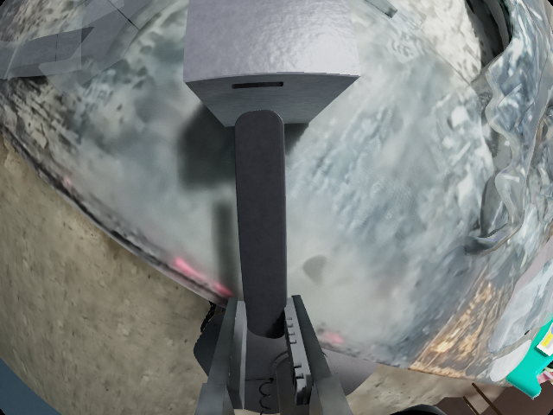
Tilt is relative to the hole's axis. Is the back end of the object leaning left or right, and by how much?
Left, 2°
